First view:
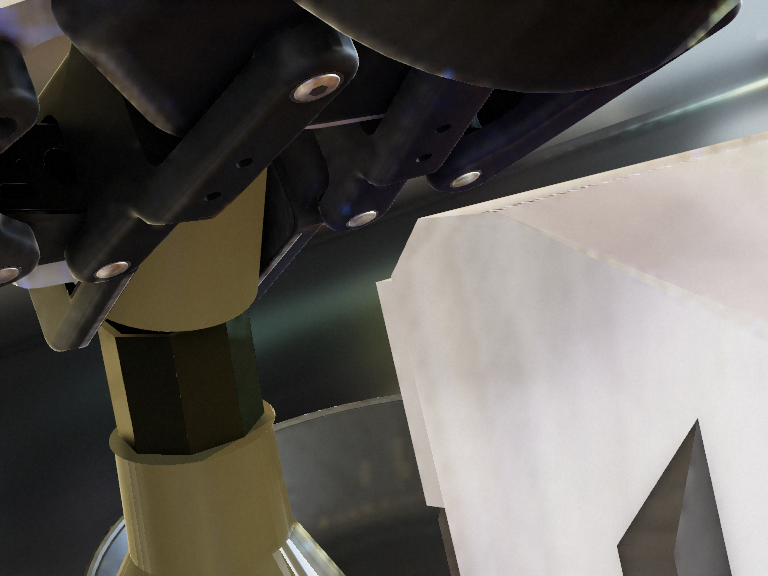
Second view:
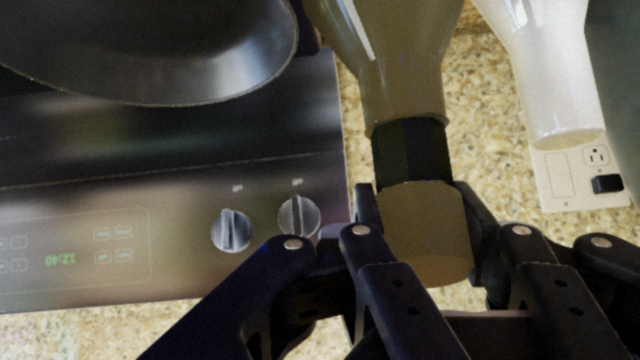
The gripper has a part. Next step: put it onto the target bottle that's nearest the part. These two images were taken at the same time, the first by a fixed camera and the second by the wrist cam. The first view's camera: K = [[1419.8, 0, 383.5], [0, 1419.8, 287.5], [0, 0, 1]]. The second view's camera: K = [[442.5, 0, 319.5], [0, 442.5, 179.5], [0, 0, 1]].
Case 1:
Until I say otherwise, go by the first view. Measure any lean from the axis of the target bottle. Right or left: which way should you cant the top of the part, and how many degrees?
Left, 10.4 degrees

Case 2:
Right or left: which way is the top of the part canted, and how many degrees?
Right, 10.4 degrees

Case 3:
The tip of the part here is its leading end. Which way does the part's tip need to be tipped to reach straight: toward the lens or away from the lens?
Toward the lens, by 14.2°.
